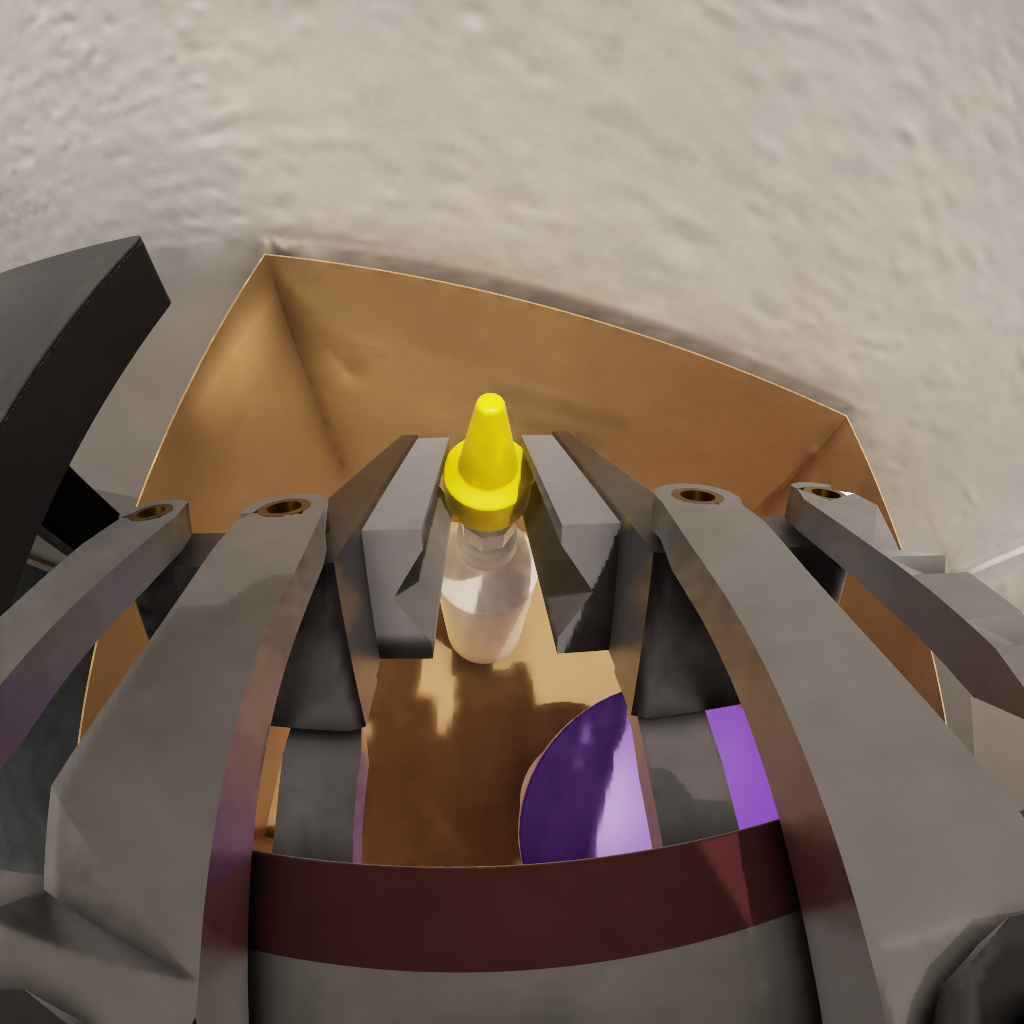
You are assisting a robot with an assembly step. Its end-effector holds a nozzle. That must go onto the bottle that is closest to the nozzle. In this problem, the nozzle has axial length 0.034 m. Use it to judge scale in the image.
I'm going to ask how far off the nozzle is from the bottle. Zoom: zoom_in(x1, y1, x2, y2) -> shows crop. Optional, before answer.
zoom_in(340, 320, 600, 580)
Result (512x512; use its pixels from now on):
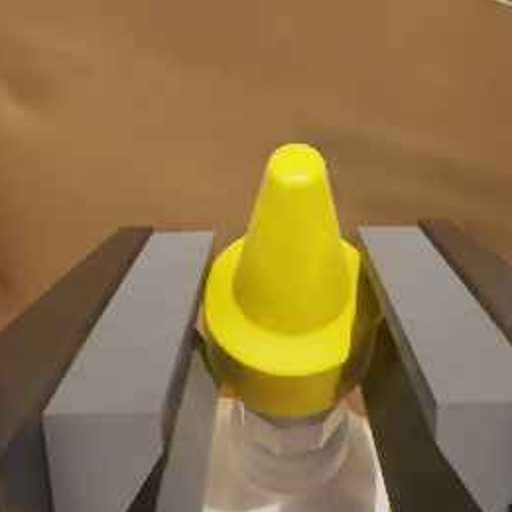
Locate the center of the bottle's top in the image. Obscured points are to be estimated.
(291, 381)
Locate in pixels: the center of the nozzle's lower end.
(289, 344)
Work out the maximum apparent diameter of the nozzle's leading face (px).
164 px
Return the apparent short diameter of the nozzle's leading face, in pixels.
142 px
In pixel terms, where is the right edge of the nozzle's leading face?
(371, 347)
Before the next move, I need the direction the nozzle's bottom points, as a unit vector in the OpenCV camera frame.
[-0.06, 0.47, 0.88]
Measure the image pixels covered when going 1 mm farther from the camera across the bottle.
6.4
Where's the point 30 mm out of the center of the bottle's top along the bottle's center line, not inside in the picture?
(295, 255)
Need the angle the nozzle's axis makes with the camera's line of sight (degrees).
29.9°
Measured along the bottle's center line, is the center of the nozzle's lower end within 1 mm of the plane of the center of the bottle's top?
No
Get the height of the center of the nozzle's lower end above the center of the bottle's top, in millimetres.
17 mm
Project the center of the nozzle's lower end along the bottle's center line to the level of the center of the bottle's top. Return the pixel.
(287, 409)
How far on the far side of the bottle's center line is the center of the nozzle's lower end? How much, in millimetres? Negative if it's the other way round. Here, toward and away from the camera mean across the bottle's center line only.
-4
